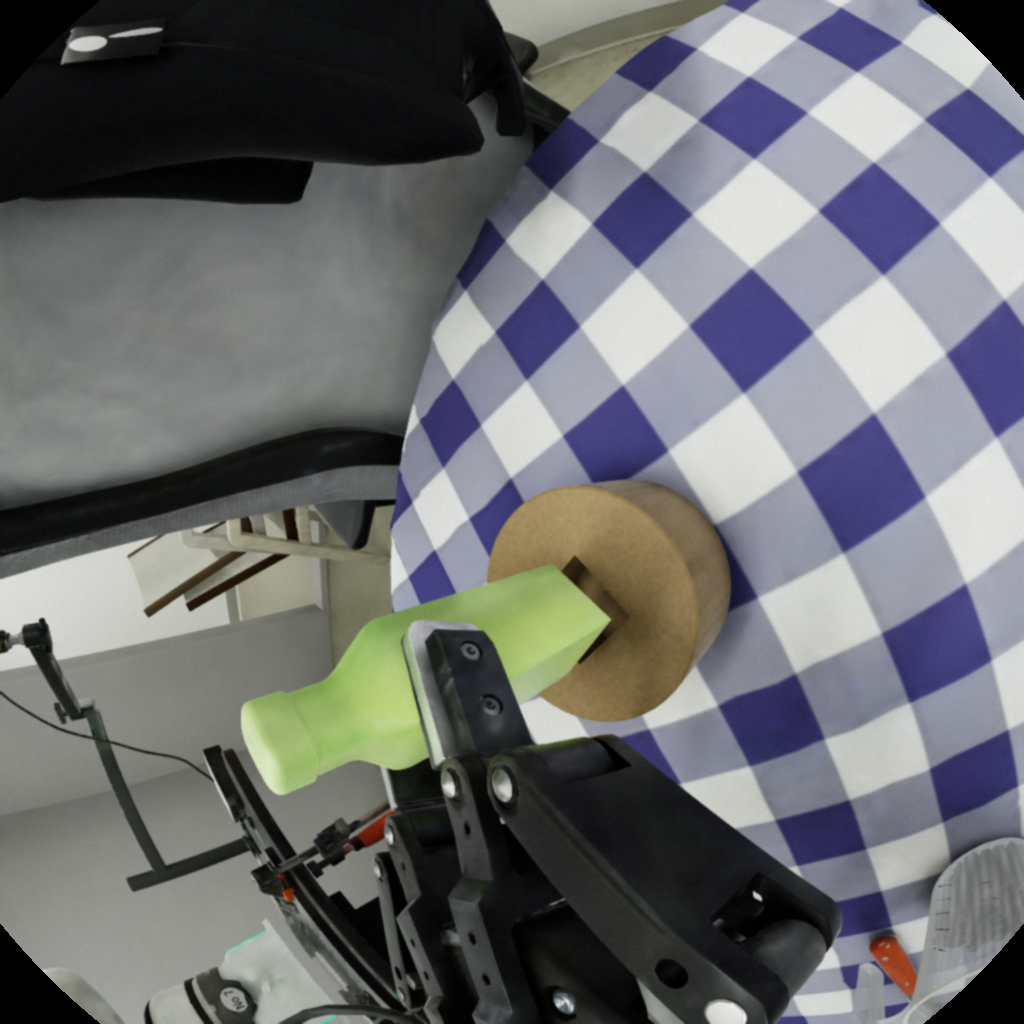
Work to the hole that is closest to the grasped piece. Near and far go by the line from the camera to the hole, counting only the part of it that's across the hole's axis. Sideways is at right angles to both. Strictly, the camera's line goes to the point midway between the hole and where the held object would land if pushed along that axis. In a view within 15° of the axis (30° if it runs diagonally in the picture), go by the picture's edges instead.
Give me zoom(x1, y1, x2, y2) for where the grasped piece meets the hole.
zoom(200, 400, 740, 940)
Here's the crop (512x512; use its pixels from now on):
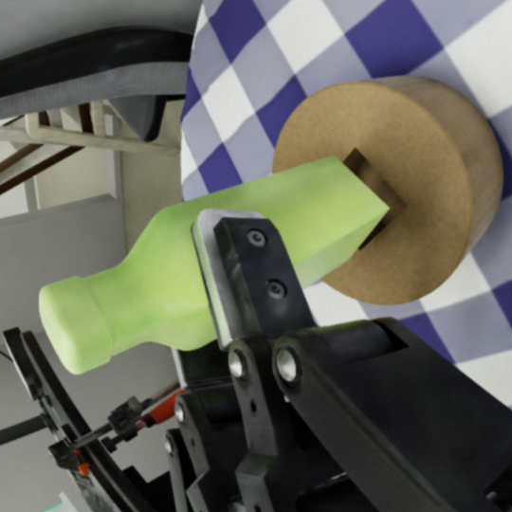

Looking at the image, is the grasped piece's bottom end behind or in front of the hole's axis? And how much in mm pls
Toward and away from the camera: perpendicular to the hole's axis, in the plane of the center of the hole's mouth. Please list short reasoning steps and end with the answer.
Leading end at (344, 207), hole at (358, 200)
Gap along the axis ≈ 13.2 mm
Pushed straight in, it lands at (361, 198)
Its miss has a component of 4.6 px toward the viewer
Scale that way ≈ 1.87 px/mm
Offset = 4.6 / 1.87 = 2.5 mm
Answer: In front, 2.5 mm

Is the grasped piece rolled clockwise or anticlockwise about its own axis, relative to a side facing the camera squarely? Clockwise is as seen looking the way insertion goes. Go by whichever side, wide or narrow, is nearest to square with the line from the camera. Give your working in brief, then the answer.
Across its leading end, its midline runs from (320, 182) to (370, 232)
Square to the camera, that would run from (327, 174) to (362, 239)
So it's rolled about 21° anticlockwise
Answer: Anticlockwise

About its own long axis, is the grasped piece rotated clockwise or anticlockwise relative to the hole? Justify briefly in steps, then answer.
Across its leading end, its midline runs from (320, 182) to (370, 232)
Matched to the hole, that would run from (321, 179) to (368, 235)
So it's rolled about 6° anticlockwise
Answer: Anticlockwise

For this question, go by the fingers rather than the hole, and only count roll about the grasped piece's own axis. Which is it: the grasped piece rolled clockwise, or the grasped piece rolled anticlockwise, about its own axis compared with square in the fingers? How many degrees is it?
Anticlockwise, 3°
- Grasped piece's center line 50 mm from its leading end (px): (258, 251)
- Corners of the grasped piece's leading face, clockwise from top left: (337, 155), (391, 206), (351, 255), (304, 206)
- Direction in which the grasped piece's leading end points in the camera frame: [0.64, -0.11, 0.76]
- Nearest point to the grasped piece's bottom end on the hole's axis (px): (340, 209)
